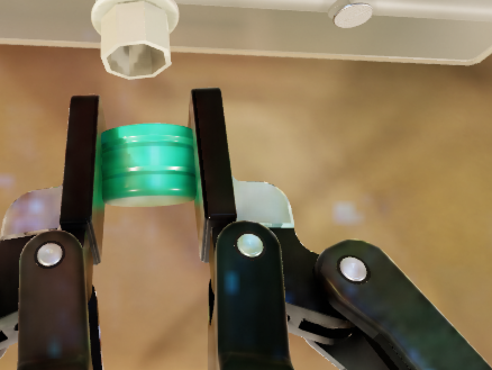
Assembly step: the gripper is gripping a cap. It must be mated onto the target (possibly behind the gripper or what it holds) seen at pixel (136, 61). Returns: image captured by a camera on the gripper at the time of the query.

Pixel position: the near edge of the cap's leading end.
(146, 122)
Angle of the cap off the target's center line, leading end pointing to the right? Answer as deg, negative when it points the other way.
-0.2
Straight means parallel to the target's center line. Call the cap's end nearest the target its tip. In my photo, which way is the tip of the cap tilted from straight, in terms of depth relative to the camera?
Toward the camera
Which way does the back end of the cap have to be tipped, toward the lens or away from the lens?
Toward the lens
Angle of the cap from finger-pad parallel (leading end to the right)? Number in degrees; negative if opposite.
-0.5
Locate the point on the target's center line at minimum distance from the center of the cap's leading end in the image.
(139, 143)
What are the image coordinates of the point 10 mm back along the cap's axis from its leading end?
(148, 174)
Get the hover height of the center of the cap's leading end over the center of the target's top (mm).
26
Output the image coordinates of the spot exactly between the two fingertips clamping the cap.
(146, 118)
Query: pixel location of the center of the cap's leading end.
(146, 136)
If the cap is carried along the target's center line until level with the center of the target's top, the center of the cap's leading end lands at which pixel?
(143, 52)
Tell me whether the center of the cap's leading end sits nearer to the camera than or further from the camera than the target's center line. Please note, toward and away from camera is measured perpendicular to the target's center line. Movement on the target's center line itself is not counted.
Nearer
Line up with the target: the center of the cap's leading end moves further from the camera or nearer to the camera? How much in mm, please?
4 mm further
